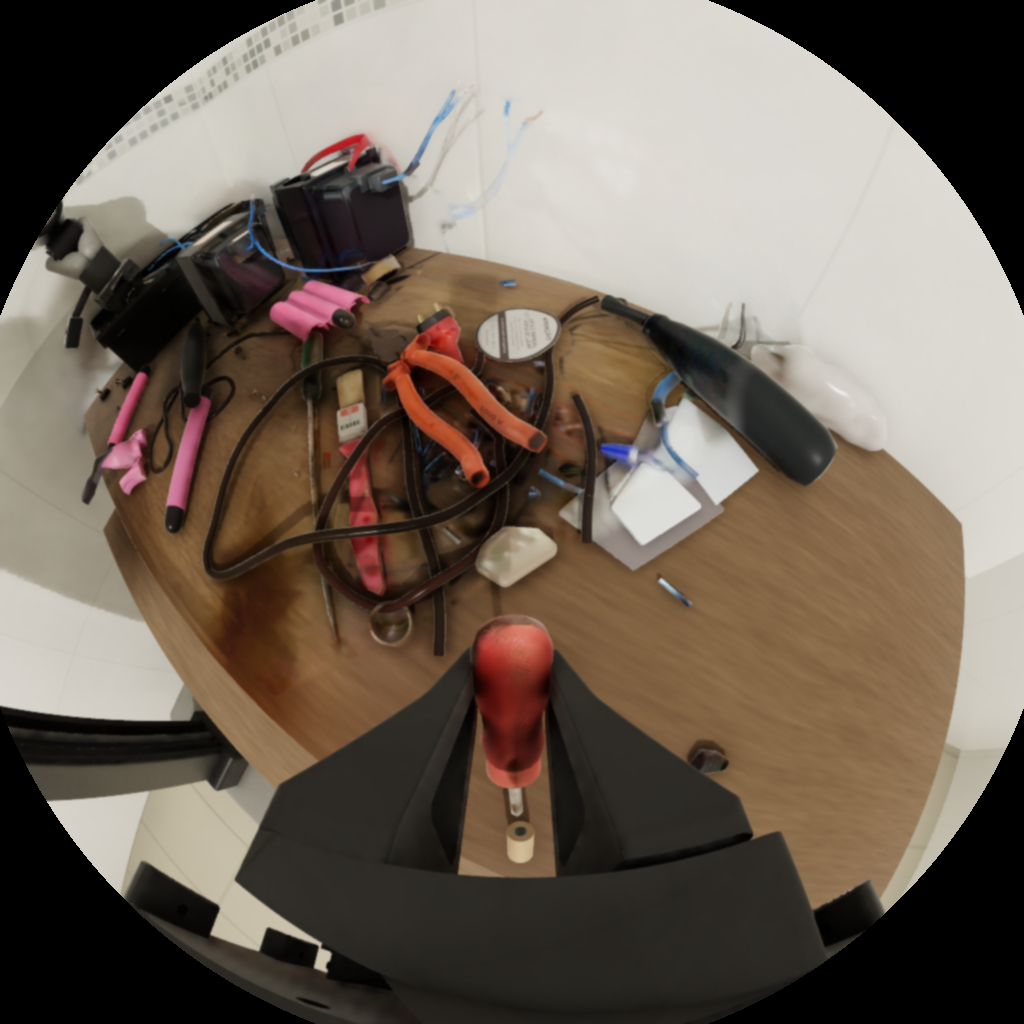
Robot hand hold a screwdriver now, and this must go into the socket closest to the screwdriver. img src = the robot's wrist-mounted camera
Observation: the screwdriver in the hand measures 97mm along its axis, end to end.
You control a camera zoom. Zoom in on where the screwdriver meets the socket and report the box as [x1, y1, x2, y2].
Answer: [440, 730, 570, 860]
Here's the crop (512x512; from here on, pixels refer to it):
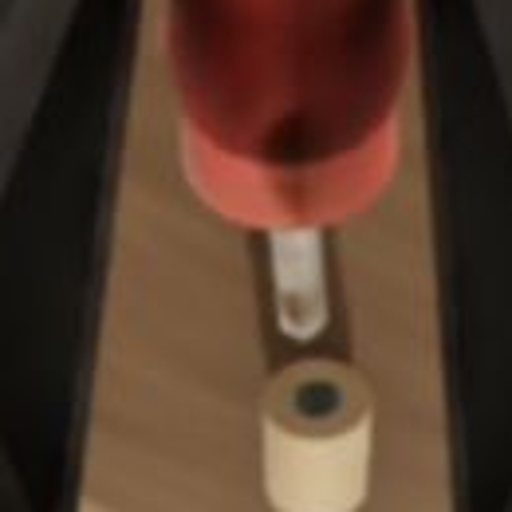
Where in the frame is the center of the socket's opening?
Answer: (317, 399)
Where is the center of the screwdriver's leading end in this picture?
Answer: (304, 333)
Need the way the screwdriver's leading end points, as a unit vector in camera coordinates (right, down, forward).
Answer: [0.02, 0.97, 0.26]
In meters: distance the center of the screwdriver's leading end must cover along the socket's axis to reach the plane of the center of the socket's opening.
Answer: 0.0239 m
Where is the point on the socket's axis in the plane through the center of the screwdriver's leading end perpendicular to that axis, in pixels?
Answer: (318, 293)
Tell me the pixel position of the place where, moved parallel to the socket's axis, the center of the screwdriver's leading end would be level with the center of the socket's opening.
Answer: (304, 436)
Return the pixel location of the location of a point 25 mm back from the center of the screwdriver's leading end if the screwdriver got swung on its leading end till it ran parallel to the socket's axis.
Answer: (304, 197)
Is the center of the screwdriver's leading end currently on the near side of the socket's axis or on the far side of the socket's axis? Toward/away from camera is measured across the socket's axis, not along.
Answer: Near side
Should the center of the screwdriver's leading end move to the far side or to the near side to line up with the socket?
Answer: Far side
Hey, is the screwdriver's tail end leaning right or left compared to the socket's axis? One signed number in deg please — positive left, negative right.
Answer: 1
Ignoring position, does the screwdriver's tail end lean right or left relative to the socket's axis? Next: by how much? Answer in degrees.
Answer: 1° left
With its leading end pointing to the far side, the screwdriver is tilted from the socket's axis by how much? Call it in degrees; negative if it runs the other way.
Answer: 4
